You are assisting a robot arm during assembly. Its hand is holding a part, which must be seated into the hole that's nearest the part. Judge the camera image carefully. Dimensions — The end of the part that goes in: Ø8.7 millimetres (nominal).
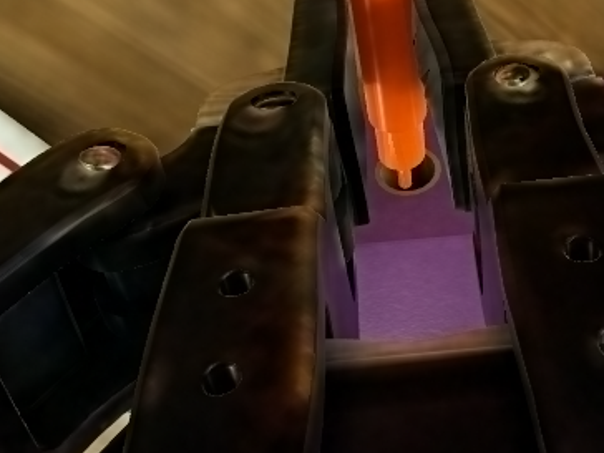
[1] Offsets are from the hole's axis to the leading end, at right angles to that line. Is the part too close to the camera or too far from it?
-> Too close
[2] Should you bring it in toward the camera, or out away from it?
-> Out away from it
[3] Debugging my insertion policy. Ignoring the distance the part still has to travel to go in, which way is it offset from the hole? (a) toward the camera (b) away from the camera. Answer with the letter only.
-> a
